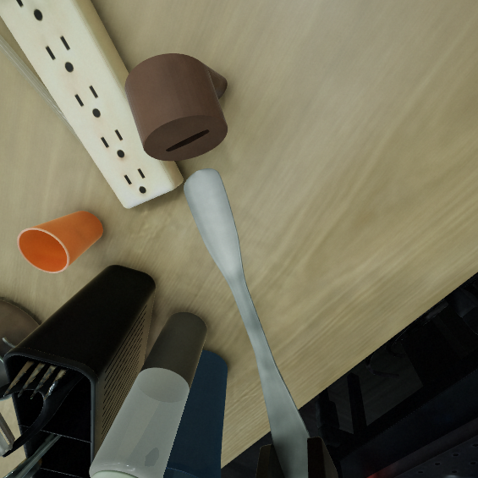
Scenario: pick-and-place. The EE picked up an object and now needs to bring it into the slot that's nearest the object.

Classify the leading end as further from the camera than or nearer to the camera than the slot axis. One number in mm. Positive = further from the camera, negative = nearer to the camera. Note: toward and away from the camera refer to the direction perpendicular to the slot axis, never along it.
4.1
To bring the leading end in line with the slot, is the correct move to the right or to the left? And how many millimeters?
0.0 mm
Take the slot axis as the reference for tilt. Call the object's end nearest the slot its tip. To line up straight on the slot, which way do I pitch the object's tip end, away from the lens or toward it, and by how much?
Toward the lens, 2°
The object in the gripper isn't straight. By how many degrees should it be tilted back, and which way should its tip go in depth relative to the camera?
2°, tip toward the camera
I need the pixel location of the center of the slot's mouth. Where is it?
(187, 141)
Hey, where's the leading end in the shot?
(197, 171)
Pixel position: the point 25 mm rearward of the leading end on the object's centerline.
(212, 214)
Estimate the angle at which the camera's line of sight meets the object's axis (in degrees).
68
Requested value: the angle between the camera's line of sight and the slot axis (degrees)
64
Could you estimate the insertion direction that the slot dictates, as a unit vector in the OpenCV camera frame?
[-0.32, -0.95, 0.05]
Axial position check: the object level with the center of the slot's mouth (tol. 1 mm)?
no
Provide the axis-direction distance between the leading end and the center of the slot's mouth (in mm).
15.4
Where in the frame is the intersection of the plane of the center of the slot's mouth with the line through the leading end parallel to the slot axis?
(188, 144)
